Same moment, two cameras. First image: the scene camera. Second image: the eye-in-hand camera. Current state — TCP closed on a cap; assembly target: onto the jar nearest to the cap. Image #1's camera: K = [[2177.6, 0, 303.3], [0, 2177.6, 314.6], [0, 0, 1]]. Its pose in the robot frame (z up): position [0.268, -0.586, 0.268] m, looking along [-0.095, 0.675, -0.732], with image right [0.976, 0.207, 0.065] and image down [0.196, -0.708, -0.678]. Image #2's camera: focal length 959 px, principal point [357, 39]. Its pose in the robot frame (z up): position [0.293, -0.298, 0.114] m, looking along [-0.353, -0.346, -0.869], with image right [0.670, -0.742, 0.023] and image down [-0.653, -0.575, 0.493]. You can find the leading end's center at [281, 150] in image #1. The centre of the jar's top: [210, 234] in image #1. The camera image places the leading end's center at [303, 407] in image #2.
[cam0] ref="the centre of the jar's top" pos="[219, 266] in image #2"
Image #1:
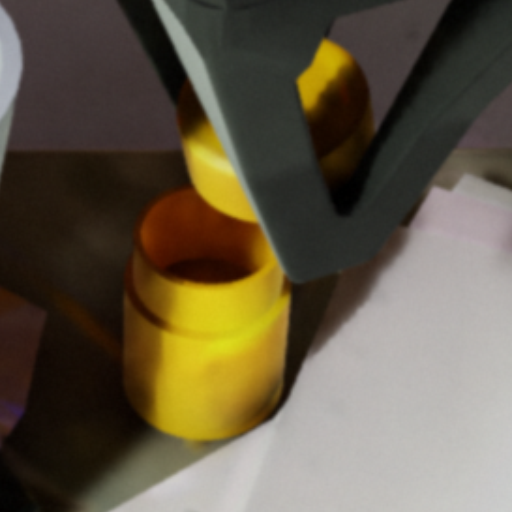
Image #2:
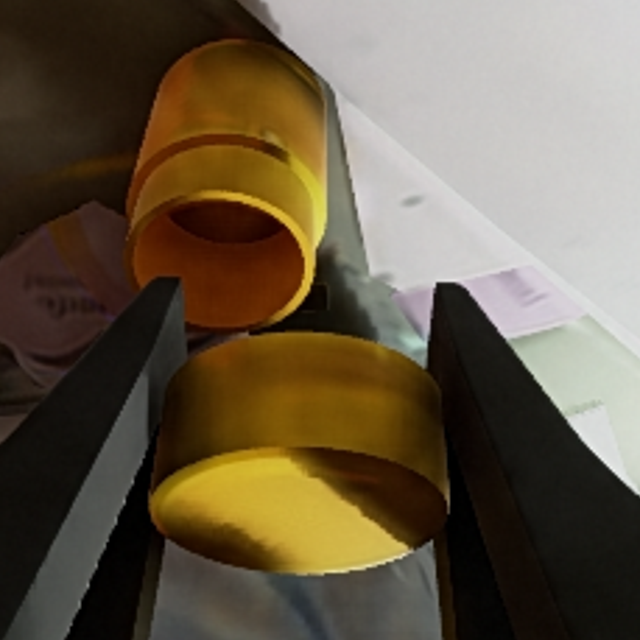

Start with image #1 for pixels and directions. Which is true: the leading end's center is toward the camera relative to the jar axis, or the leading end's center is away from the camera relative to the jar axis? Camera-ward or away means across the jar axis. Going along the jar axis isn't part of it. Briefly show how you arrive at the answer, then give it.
Image #1: leading end at [281, 150], jar at [210, 234]
Image #2: leading end at [303, 407], jar at [219, 266]
Let g be the gap along the axis, d the offset away from image #1's camera, and s the offset to the right in image #1
s ≈ 10.2 mm
In image #1 it looks 13.1 mm out along the axis: 0.71 g + 0.71 d - 0.01 s = 13.1
In image #2 it looks 13.0 mm out along the axis: 0.69 g - 0.26 d - 0.68 s = 13.0
Solving: g = 26.1 mm, d = -7.5 mm
=> Toward

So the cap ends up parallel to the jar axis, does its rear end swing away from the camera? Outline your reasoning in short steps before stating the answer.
Leading end at [281, 150]
10 mm back along its center line: [272, 104]
If it were straight, that would be at [285, 99]
The difference has a component of 4.2 px toward the camera
At about 4.57 px/mm, that's 4.2 / 4.57 = 0.9 mm
Its rear end leans asin(0.9 / 10) = 5° that way, so its leading end points away from the camera
=> Yes
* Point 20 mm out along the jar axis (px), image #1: [214, 142]
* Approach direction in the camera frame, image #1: [-0.06, 0.68, 0.73]
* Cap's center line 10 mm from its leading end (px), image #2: [299, 507]
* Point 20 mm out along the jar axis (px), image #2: [200, 392]
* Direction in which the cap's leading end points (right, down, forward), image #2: [-0.01, -0.66, 0.75]
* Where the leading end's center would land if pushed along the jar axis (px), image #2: [309, 236]
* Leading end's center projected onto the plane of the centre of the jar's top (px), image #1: [272, 271]

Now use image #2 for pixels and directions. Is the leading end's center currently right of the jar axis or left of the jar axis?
Right
